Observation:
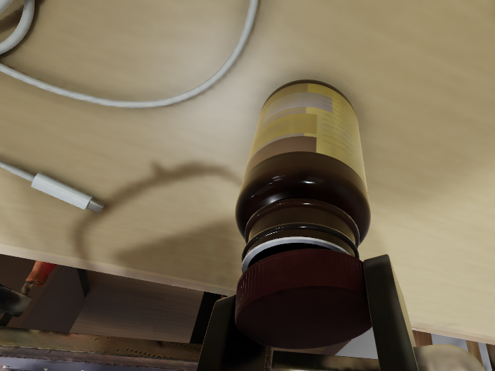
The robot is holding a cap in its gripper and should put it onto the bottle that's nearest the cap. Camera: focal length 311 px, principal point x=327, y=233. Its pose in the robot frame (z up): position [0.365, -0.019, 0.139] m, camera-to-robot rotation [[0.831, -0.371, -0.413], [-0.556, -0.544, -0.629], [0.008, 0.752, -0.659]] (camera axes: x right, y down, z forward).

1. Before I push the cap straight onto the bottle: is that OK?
Not yet. Swing the cap's rear end 5 deg to the left, pivoting on its leading end. Shift the cap 2.2 mm to the left and 2.8 mm toward the viewer. Then slide it straight on.

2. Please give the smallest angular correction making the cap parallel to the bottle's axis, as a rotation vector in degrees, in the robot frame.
[-3, -4, 0]

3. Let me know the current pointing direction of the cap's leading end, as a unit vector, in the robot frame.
[-0.06, 0.06, -1.00]

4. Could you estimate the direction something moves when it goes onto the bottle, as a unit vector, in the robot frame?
[0.00, 0.00, -1.00]

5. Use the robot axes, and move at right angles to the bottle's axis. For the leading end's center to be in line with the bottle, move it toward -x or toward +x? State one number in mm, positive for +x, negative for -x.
0.0

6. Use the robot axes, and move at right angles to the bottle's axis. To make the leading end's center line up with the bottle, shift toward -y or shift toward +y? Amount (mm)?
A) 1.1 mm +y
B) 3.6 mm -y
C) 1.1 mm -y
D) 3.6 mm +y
D
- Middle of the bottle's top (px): x=300, y=276
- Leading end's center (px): x=307, y=290
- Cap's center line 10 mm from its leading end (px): x=309, y=320
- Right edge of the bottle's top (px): x=359, y=278
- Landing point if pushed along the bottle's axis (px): x=307, y=281
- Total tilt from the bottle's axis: 5 deg
